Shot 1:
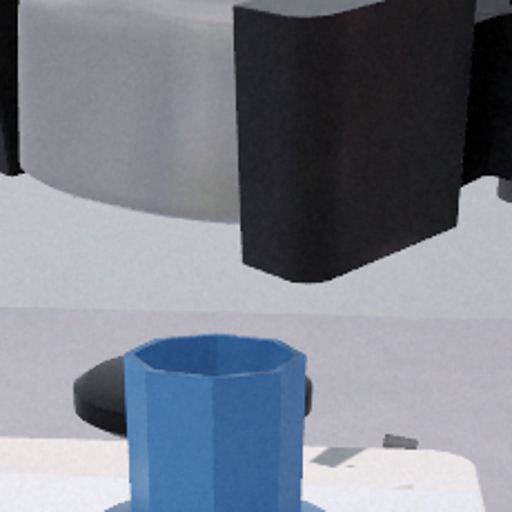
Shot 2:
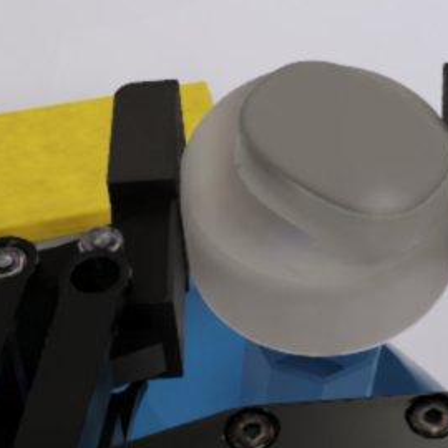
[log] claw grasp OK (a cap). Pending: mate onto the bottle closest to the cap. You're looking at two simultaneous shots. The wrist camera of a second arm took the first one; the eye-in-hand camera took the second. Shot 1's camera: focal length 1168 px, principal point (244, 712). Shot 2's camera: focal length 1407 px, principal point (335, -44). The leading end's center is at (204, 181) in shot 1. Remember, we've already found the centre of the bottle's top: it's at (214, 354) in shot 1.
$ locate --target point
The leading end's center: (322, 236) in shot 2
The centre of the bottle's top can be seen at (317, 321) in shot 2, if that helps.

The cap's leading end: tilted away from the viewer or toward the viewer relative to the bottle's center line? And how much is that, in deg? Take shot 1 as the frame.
away, 4 deg
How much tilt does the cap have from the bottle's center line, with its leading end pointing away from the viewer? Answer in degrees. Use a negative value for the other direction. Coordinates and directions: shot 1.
+4
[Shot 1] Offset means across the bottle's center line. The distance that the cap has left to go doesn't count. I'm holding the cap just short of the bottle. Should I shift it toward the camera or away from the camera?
I should shift it away from the camera.
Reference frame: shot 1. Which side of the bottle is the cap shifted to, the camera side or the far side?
The camera side, 2 mm.
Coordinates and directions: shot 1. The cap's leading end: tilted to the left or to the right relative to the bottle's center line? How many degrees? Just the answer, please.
left, 5 deg
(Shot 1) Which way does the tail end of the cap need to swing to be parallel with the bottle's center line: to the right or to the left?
left
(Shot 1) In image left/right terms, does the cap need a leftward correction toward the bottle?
No
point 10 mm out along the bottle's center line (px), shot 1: (213, 248)
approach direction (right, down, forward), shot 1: [-0.01, 0.86, 0.51]
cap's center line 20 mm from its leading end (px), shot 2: (318, 133)
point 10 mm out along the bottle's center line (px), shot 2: (324, 276)
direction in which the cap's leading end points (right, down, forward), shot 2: [0.02, 0.72, 0.69]
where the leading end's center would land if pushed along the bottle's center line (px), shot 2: (311, 310)
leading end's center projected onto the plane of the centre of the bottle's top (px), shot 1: (206, 358)
